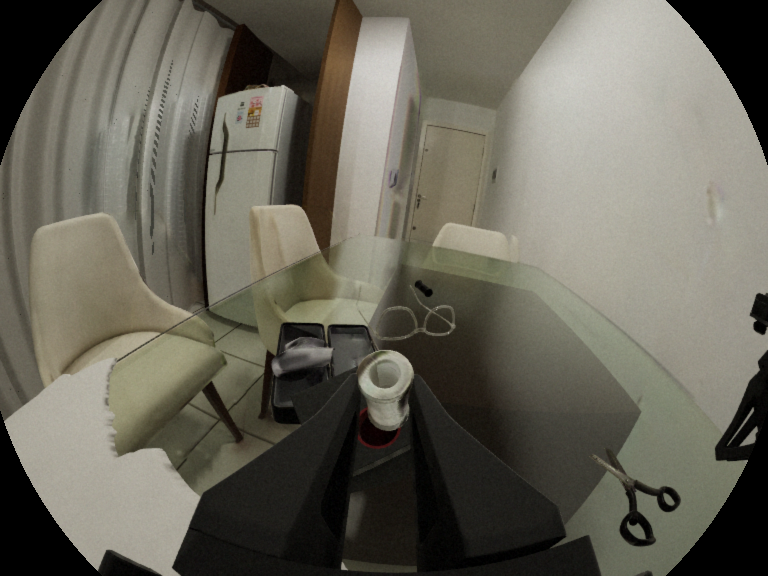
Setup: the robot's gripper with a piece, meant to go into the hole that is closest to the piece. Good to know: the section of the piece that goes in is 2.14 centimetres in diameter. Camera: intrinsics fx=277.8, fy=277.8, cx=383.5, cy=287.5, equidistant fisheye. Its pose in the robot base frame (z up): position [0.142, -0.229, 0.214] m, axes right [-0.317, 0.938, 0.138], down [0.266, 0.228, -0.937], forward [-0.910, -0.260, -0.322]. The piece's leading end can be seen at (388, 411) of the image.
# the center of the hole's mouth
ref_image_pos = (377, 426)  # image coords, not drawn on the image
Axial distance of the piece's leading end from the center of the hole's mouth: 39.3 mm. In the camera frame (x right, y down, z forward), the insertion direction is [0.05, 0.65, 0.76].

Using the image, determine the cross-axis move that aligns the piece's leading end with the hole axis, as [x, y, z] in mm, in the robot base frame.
[2.2, -8.5, -1.3]
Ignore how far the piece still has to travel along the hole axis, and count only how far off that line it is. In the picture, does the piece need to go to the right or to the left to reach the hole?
It needs to go to the left.
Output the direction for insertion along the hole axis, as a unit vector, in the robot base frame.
[-0.53, 0.00, -0.85]
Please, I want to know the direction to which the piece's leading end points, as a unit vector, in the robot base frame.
[-0.52, 0.01, -0.85]
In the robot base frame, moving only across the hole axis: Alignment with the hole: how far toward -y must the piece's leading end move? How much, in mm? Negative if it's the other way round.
8
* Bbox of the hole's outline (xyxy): [356, 407, 398, 446]
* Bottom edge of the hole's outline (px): (377, 446)
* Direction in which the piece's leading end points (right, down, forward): [0.05, 0.66, 0.75]
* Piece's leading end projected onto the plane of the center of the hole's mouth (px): (390, 426)
